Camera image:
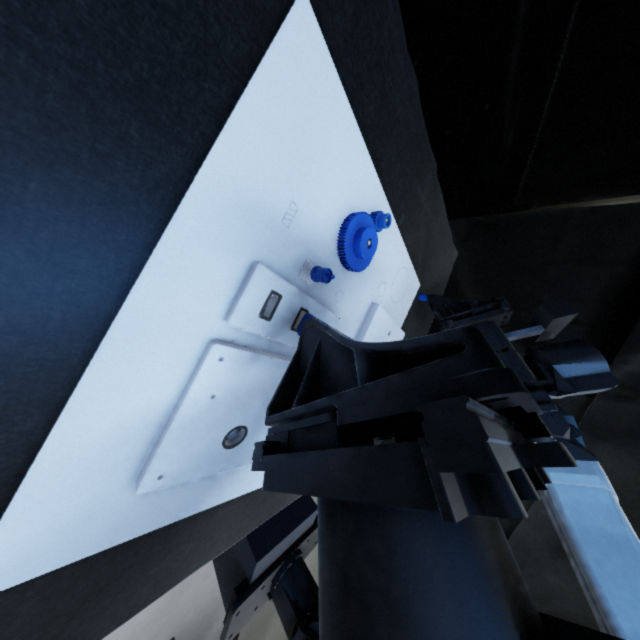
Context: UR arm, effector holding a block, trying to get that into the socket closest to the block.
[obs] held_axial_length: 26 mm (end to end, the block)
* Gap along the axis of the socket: 0.007 m

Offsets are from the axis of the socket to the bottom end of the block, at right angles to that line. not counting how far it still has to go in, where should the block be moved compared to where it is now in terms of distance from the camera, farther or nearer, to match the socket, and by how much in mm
farther, 2 mm

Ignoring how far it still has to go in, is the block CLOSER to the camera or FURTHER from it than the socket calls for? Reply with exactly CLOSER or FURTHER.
CLOSER
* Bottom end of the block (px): [304, 322]
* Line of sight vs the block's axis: 30 degrees
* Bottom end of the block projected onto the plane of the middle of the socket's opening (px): [299, 320]
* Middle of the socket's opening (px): [301, 320]
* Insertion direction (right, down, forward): [-0.68, -0.28, 0.67]
